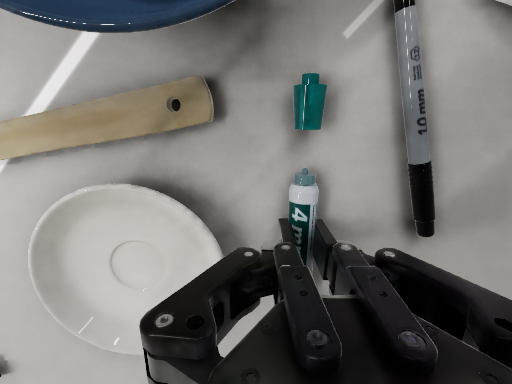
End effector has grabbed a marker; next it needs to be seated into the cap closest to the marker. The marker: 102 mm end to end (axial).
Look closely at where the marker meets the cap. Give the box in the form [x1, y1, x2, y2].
[240, 110, 370, 240]
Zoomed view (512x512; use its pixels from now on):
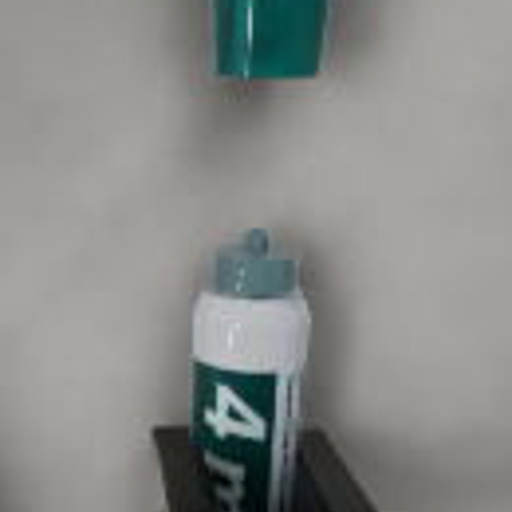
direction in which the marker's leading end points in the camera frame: [0.01, -0.96, -0.27]
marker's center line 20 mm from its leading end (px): [248, 355]
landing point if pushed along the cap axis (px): [266, 74]
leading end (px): [256, 227]
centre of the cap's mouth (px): [266, 75]
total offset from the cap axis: 2.5 mm
